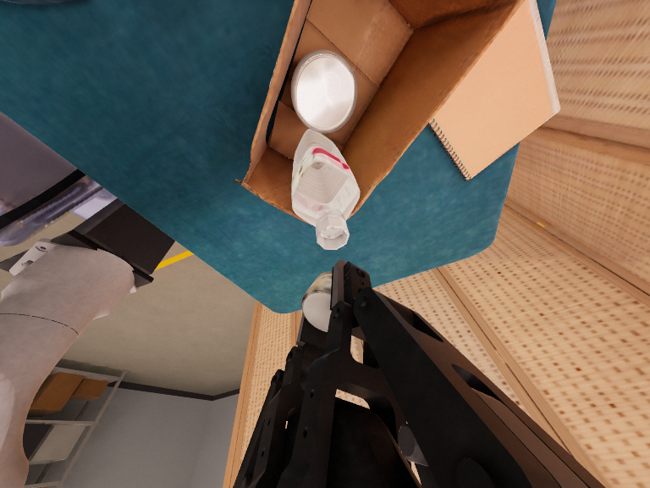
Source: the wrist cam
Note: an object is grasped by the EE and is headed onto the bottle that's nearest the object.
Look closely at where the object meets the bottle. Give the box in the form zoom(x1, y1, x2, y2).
zoom(270, 200, 410, 340)
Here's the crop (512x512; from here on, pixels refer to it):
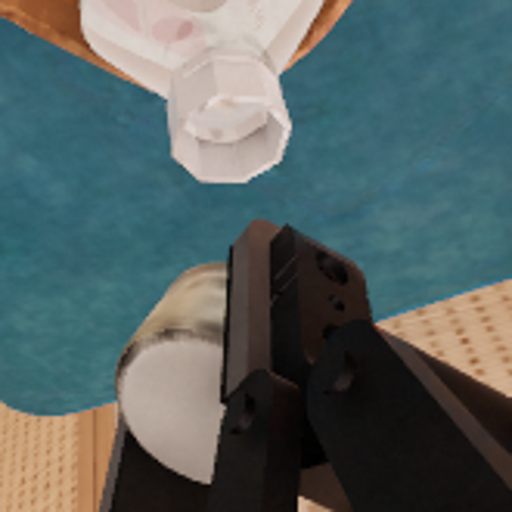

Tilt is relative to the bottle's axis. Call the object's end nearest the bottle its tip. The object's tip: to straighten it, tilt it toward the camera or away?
Toward, by 26°.

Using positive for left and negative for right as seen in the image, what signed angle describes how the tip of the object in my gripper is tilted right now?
-23°

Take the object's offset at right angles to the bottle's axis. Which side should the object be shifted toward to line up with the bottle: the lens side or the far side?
the lens side

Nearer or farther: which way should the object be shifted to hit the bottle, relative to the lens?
Nearer
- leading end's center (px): [237, 338]
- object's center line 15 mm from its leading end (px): [210, 388]
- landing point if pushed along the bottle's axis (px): [211, 190]
